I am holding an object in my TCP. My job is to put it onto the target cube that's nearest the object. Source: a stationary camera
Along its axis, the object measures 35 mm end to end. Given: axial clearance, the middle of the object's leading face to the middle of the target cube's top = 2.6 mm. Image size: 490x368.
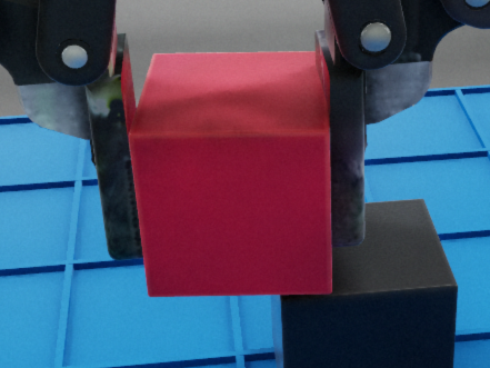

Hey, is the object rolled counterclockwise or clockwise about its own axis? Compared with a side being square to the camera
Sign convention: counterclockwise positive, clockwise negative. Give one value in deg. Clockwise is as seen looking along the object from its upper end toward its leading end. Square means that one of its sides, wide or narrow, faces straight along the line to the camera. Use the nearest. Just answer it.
-5
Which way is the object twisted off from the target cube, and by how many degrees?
Clockwise, 7°
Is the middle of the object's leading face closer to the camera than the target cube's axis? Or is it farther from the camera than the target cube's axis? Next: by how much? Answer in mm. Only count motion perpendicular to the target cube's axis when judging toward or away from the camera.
closer, 3.3 mm
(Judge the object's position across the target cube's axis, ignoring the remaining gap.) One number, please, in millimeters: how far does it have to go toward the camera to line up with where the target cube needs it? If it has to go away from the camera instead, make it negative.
-3.3 mm
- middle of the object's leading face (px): x=245, y=246
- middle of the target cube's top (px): x=357, y=245
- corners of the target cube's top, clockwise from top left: x=265, y=208, x=424, y=196, x=459, y=285, x=280, y=301
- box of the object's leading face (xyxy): [147, 200, 332, 298]
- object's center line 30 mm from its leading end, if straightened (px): x=237, y=112
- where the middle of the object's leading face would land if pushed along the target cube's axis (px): x=245, y=257
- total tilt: 1 deg
